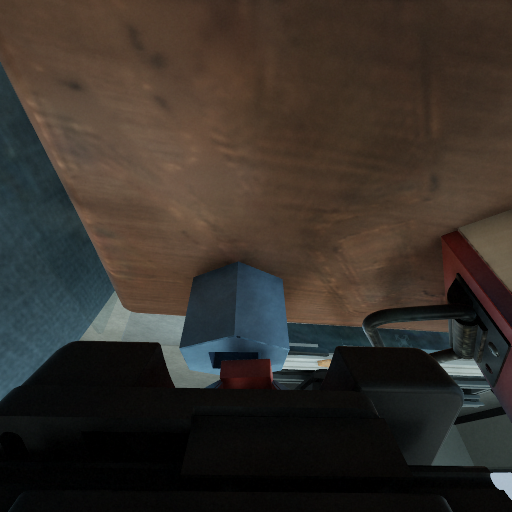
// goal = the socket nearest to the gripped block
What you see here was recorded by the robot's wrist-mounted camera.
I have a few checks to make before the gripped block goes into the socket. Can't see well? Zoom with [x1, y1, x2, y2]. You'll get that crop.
[200, 300, 330, 430]
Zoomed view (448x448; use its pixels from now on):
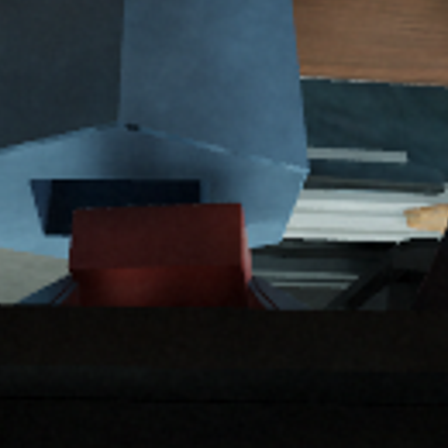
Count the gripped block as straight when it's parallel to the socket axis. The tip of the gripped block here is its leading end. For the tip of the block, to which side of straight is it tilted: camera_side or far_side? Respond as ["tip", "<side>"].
["tip", "far_side"]
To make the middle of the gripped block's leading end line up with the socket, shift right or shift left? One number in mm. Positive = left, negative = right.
8
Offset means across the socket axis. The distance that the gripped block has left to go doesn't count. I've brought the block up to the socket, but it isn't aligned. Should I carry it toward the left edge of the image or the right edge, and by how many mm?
The left edge, 8 mm
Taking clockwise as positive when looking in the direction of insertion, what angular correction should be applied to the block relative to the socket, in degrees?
9°
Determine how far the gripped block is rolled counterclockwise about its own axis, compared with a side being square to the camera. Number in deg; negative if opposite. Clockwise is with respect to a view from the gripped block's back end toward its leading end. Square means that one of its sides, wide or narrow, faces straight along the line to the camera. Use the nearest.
8
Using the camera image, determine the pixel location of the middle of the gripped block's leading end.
(167, 234)
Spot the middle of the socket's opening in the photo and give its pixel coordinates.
(121, 210)
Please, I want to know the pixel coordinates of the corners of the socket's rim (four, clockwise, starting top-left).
(28, 178), (211, 180), (202, 237), (43, 236)
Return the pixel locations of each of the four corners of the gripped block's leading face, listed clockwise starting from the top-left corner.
(72, 206), (241, 200), (251, 258), (102, 263)
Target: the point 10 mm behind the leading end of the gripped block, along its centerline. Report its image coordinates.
(165, 294)
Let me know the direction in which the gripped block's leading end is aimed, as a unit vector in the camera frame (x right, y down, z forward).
[0.01, -0.71, 0.71]
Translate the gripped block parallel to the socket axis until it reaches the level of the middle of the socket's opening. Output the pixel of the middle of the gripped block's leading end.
(167, 206)
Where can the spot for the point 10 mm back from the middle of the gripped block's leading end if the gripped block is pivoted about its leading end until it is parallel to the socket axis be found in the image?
(166, 295)
